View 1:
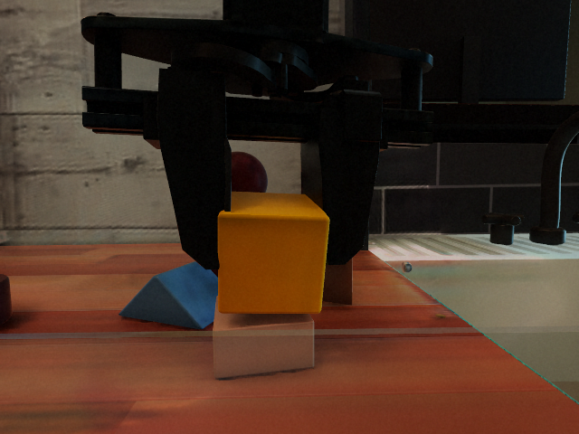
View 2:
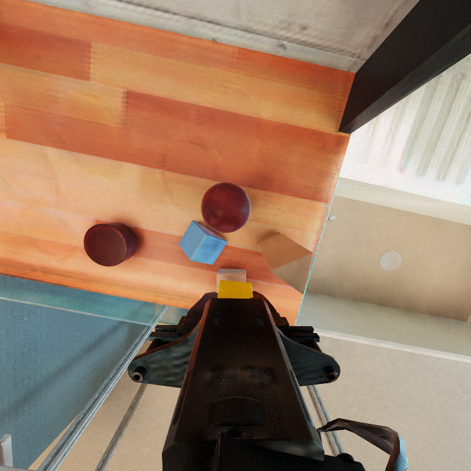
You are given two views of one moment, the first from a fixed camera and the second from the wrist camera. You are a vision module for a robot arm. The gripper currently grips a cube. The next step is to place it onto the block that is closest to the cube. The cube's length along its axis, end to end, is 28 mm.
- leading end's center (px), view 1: [269, 289]
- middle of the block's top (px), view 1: [260, 306]
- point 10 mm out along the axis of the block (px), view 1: [259, 275]
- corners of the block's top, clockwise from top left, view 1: [216, 295], [295, 289], [315, 320], [211, 329]
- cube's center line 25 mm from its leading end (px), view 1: [272, 213]
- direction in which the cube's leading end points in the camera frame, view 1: [-0.06, 0.96, 0.27]
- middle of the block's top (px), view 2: [230, 288]
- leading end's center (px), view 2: [233, 293]
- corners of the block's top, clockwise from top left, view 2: [216, 273], [246, 274], [245, 302], [216, 301]
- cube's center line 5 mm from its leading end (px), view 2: [233, 297]
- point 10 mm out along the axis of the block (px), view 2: [230, 293]
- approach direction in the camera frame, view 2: [0.01, -0.18, 0.98]
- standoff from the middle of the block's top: 6 mm
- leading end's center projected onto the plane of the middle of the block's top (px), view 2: [233, 290]
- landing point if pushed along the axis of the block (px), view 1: [269, 307]
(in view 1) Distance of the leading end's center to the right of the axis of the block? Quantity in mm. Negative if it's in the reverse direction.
3
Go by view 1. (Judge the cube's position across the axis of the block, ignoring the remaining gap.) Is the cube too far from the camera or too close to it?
Too close to the camera, by 1 mm.
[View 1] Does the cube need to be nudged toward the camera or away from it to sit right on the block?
Away from it
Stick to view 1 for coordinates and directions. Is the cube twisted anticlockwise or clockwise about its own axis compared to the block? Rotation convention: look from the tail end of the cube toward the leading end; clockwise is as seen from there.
clockwise
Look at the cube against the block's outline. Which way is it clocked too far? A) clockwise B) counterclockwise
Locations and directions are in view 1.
A
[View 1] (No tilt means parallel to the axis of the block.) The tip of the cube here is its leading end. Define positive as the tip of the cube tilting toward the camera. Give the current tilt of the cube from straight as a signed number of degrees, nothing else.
-10.6
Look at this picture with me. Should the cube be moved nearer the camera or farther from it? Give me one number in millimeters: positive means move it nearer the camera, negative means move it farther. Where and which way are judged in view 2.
+2 mm
